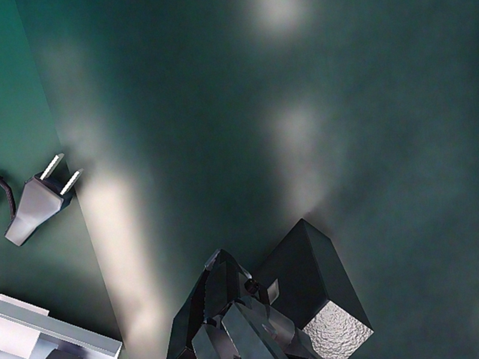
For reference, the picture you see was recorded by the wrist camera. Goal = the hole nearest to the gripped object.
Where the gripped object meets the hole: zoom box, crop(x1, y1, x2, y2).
crop(200, 220, 330, 350)
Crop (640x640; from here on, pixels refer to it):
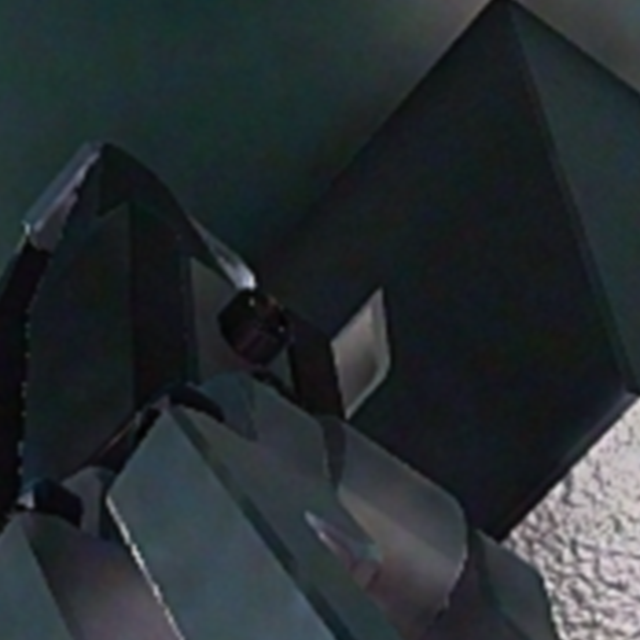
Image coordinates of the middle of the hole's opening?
[325, 394]
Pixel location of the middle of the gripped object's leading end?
[217, 315]
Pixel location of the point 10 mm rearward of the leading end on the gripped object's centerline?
[136, 249]
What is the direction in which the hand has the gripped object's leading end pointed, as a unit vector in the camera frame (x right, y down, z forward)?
[0.76, 0.64, 0.10]
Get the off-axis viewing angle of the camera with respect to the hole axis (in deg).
69.3
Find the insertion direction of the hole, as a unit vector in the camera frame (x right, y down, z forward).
[0.80, 0.59, 0.13]
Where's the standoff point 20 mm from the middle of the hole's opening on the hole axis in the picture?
[159, 277]
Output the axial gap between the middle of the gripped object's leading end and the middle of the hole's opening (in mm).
13.7
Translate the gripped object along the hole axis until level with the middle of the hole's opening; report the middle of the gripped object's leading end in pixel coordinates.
[332, 395]
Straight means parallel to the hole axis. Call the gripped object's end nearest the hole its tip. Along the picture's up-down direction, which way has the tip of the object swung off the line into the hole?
Downward
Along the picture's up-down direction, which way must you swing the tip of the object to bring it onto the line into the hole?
Upward
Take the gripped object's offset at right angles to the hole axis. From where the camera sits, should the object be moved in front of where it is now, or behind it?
behind
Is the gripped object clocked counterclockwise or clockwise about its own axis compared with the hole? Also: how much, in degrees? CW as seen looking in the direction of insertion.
18.5° counterclockwise
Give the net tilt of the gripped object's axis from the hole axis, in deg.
4.0
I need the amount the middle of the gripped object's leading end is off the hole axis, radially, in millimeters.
1.7
